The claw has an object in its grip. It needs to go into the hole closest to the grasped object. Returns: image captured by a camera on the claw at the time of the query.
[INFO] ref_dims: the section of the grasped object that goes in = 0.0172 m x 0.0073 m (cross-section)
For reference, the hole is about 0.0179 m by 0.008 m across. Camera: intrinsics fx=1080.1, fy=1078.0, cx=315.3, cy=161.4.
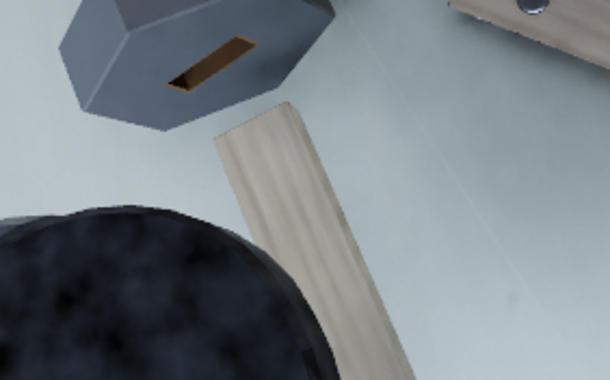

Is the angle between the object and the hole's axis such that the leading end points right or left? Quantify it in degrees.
0°
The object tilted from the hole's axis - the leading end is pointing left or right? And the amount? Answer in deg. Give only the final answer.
0°
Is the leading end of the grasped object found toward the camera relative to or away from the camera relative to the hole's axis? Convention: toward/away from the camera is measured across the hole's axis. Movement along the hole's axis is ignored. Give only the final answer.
away
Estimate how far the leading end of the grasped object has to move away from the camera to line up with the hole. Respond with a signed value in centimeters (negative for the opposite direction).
-0.20
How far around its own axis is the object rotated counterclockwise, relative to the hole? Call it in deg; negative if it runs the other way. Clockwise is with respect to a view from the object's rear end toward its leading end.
-11
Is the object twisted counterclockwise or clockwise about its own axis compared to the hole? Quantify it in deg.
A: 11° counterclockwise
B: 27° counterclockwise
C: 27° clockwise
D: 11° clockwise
D
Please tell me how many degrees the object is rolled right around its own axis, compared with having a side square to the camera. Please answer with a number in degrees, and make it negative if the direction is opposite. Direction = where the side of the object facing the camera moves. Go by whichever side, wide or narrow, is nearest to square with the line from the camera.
-13
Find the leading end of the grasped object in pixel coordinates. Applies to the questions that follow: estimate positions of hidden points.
x=255, y=123
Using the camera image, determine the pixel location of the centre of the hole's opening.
x=212, y=64
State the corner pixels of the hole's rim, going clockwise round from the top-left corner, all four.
x=167, y=83, x=235, y=36, x=256, y=45, x=189, y=90
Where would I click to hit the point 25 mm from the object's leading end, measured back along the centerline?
x=302, y=234
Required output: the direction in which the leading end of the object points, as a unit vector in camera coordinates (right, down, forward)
[-0.38, -0.87, 0.32]
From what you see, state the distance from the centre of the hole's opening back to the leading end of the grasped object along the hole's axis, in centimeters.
1.48
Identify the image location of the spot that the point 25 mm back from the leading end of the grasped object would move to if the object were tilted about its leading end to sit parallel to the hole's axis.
x=303, y=234
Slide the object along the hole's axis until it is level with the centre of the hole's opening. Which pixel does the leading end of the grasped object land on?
x=228, y=62
